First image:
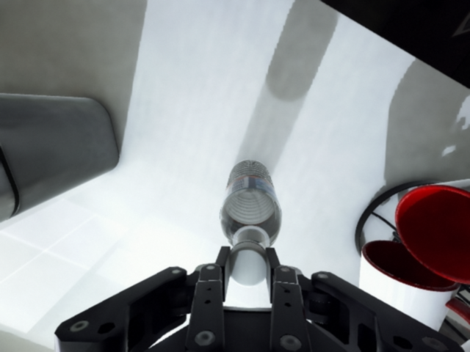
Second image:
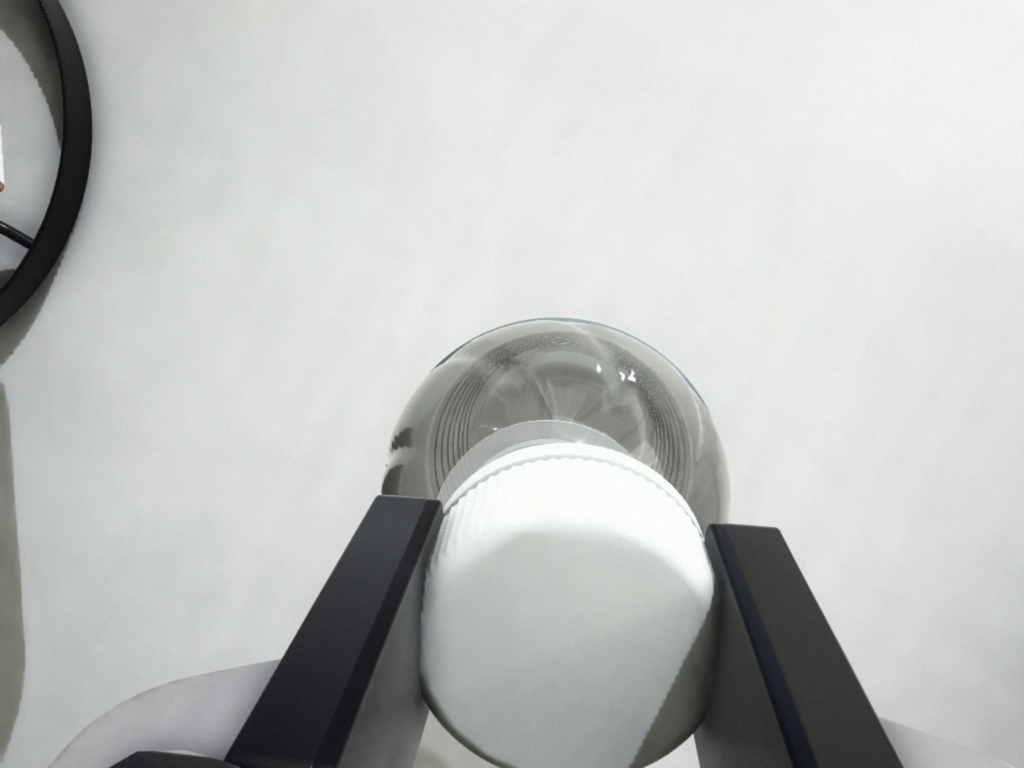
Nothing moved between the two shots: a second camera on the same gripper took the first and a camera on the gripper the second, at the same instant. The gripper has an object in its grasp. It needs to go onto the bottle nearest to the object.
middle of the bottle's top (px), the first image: (251, 242)
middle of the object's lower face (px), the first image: (248, 259)
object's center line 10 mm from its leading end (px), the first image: (247, 264)
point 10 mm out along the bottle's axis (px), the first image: (251, 249)
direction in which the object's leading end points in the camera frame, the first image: [0.09, -0.05, 1.00]
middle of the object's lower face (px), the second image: (565, 573)
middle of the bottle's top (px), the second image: (547, 538)
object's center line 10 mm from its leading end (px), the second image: (566, 626)
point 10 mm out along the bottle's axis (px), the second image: (545, 556)
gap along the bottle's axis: 20.5 mm
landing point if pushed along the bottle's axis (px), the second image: (566, 535)
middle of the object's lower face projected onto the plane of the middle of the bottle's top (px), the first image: (248, 243)
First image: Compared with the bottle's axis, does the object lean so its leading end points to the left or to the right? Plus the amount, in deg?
1° right
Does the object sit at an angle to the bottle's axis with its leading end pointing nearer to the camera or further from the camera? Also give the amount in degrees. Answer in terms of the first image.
15° further
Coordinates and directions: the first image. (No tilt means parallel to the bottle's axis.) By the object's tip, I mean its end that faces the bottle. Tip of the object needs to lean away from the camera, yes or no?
No
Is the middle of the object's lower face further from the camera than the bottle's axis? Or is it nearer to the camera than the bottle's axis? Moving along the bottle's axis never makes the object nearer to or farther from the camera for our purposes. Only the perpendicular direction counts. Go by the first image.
further
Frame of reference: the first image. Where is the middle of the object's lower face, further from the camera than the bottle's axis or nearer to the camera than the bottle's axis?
further
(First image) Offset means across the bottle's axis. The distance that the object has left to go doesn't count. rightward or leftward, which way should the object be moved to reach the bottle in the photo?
rightward
